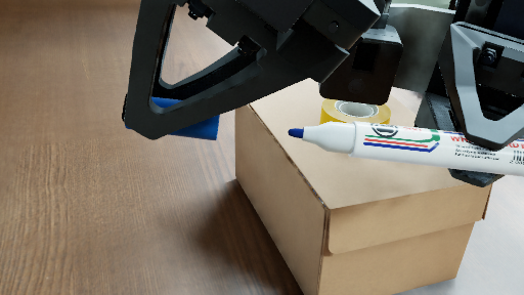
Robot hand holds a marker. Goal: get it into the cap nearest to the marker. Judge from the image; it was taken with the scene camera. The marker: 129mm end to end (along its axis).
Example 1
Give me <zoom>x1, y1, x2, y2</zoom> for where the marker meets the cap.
<zoom>190, 0, 400, 210</zoom>
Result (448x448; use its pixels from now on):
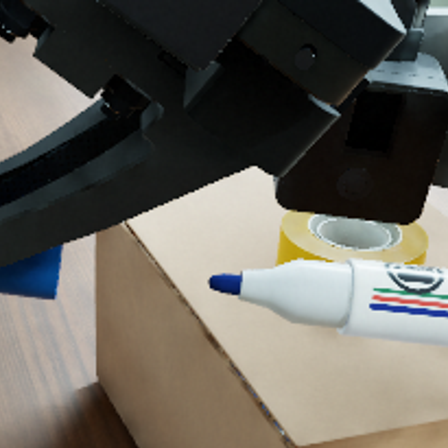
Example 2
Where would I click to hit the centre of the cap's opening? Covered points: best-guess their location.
[60, 262]
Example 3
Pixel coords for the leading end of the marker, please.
[207, 281]
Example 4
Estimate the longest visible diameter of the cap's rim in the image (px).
68
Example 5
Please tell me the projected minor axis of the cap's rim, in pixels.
2
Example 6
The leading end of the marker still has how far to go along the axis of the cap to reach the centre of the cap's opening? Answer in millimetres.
29 mm
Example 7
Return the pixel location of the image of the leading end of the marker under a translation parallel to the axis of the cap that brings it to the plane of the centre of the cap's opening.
[59, 263]
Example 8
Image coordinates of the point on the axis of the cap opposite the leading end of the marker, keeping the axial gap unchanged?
[205, 280]
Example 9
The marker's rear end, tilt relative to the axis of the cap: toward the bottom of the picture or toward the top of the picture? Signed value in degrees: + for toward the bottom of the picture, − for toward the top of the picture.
-1
